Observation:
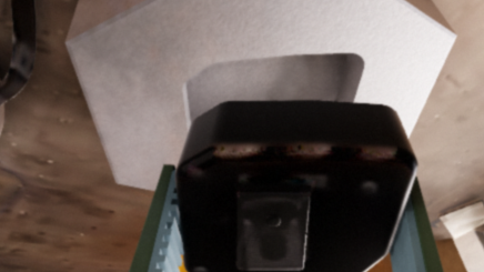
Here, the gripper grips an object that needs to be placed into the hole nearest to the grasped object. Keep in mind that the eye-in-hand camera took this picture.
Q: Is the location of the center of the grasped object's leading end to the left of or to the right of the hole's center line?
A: Right
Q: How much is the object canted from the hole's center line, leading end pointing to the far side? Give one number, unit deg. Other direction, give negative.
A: 15
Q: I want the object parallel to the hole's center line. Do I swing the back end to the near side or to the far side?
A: Far side
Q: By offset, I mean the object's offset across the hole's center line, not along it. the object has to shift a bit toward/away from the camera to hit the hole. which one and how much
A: away, 5 mm
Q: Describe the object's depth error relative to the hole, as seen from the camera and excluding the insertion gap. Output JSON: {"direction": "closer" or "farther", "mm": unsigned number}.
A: {"direction": "closer", "mm": 5}
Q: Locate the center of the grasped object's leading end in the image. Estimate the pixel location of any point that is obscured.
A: [288, 172]
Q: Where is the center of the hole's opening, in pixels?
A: [272, 116]
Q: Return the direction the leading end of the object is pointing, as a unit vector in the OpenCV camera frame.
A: [-0.01, -0.55, 0.83]
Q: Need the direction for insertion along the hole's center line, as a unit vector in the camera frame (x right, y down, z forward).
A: [-0.17, -0.73, 0.67]
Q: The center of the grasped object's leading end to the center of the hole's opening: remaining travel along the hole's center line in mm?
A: 35 mm
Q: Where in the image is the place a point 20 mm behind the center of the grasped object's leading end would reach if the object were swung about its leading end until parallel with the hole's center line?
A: [298, 219]
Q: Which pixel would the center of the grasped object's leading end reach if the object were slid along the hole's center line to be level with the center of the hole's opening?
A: [276, 107]
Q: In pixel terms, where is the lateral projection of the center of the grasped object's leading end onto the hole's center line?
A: [283, 181]
